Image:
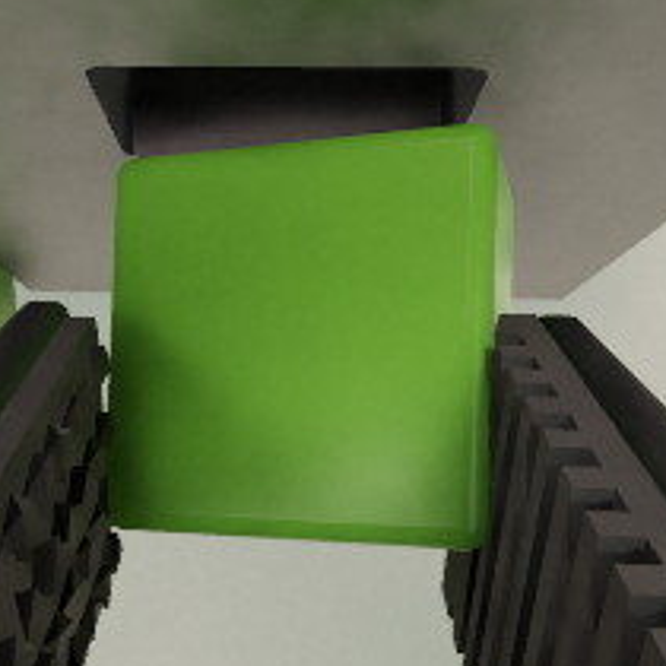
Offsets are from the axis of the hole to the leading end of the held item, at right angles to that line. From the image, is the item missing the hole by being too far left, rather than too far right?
No
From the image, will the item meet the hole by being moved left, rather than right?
Yes
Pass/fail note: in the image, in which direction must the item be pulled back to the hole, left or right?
Left
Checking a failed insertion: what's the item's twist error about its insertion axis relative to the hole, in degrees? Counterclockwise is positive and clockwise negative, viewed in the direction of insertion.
18°
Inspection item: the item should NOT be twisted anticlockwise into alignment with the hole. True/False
True
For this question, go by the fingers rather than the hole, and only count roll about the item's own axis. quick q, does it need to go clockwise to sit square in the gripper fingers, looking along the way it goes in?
yes
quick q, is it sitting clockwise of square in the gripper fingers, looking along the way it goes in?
no
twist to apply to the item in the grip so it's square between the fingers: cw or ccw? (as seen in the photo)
cw
